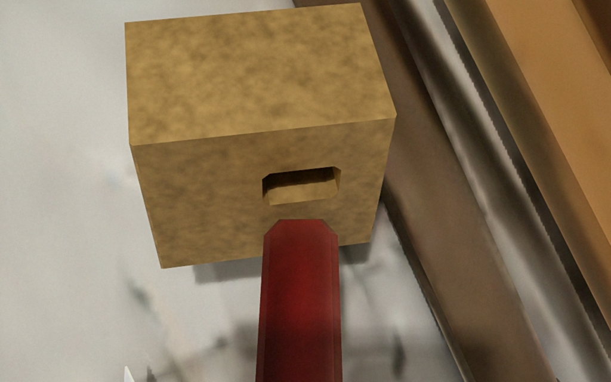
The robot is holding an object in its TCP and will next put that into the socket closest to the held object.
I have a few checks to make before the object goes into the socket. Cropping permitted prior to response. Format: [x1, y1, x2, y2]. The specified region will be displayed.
[180, 2, 560, 382]
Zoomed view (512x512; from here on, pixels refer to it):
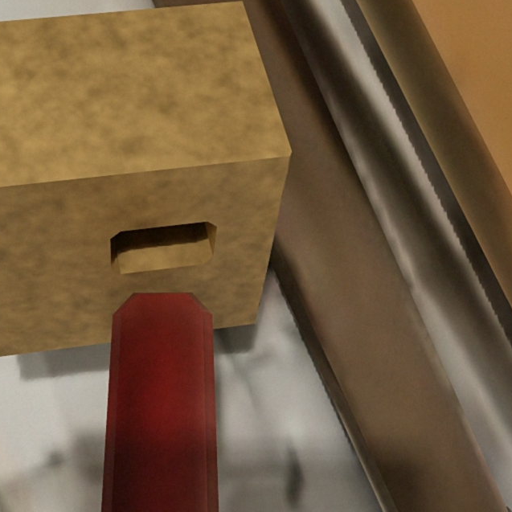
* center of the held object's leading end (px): (163, 307)
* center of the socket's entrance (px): (163, 248)
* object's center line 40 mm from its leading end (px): (159, 471)
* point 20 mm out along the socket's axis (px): (180, 330)
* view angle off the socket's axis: 55 degrees
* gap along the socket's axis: 5.6 mm
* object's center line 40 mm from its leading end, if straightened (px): (198, 481)
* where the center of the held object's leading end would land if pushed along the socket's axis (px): (159, 286)
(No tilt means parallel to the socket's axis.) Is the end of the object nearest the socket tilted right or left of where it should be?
right
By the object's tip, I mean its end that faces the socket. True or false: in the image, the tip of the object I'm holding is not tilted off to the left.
True
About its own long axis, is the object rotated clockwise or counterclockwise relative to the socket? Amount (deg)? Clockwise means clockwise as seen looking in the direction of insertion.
counterclockwise, 2 degrees
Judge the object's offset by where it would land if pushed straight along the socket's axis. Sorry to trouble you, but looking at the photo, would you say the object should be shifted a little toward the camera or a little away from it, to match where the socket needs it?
toward
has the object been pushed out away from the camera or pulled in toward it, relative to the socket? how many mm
pushed out away from the camera, 13.8 mm
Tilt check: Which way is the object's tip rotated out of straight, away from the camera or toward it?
The tip is rotated 9° away from the camera.
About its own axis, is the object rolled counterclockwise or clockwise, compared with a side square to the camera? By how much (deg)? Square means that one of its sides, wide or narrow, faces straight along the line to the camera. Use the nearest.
counterclockwise, 2 degrees
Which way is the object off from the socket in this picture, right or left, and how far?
Left, 2.4 mm
